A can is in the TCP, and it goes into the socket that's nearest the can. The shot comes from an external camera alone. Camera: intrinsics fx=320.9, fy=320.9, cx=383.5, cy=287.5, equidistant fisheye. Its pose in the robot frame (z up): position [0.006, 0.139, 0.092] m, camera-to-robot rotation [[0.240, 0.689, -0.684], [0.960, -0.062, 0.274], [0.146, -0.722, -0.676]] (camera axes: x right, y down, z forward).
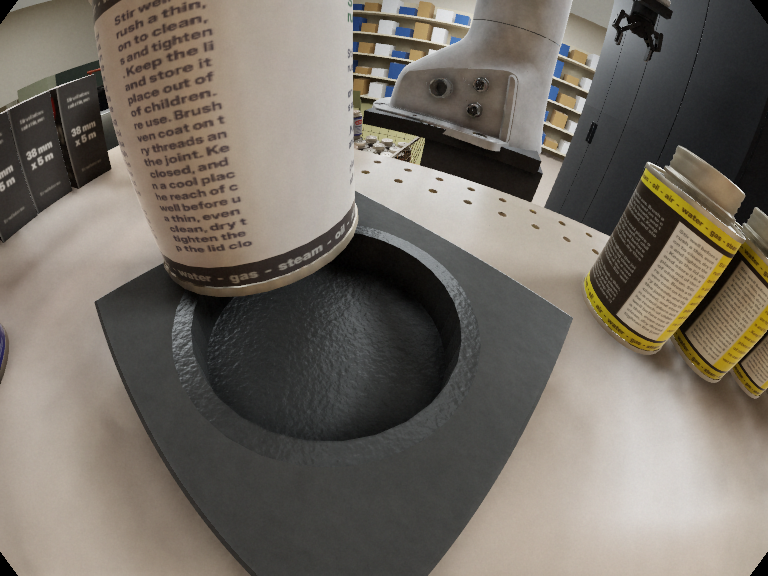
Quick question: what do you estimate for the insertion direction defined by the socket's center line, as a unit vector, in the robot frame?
[0.00, 0.00, -1.00]
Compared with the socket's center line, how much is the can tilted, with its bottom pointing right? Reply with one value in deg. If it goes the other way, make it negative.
7
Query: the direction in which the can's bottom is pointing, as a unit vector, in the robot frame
[0.01, 0.12, -0.99]
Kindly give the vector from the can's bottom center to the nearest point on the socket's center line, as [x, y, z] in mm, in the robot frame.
[33.7, 19.4, 0.0]
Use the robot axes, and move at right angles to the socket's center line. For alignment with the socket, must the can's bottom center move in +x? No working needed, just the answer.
Yes
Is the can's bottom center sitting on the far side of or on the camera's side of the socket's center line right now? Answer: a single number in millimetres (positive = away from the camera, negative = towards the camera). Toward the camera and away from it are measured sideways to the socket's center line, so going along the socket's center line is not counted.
34
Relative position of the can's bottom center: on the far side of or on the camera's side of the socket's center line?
Far side
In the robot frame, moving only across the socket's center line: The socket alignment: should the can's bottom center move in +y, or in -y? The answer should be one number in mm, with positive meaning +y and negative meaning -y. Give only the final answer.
19
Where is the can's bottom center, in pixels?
(257, 224)
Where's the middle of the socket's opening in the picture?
(326, 306)
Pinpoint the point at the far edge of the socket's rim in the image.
(313, 229)
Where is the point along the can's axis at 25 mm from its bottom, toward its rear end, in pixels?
(242, 152)
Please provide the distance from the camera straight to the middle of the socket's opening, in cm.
8.4 cm
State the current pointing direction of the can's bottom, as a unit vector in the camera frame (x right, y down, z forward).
[-0.03, 0.71, 0.70]
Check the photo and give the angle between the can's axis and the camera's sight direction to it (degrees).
60
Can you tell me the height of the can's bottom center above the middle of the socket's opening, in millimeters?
5
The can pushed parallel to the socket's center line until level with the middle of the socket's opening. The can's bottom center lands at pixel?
(258, 236)
